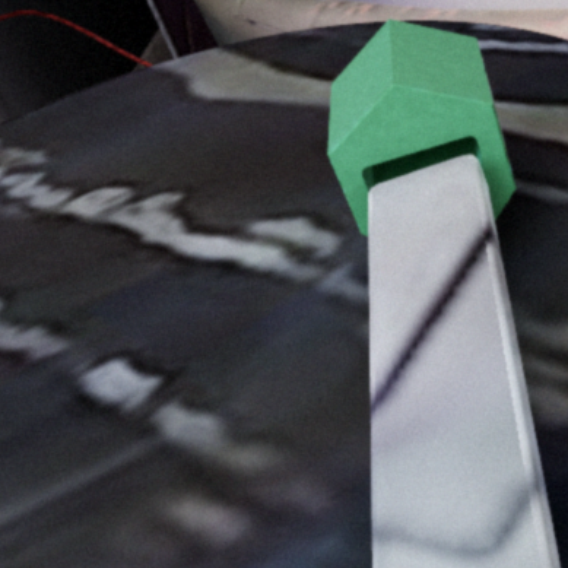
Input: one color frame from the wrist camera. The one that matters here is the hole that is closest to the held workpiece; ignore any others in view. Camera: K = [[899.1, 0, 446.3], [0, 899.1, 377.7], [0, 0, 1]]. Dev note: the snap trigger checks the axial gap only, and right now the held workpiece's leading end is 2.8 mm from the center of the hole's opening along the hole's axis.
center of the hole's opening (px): (424, 172)
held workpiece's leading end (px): (427, 184)
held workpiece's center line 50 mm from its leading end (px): (437, 282)
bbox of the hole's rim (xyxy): [362, 137, 483, 207]
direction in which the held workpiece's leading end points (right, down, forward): [-0.07, -0.69, 0.72]
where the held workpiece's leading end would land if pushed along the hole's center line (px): (426, 180)

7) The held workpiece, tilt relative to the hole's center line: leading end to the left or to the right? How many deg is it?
0 deg

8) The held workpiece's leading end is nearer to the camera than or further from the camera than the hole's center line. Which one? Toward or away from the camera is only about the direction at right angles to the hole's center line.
further

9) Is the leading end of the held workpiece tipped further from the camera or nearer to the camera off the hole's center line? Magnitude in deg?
nearer, 2 deg

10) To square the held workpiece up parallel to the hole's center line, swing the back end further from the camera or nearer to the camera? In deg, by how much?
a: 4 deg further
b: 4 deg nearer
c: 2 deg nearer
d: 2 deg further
c

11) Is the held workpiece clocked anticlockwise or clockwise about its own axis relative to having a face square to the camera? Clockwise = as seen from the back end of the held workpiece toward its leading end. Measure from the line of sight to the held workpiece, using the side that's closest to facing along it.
anticlockwise
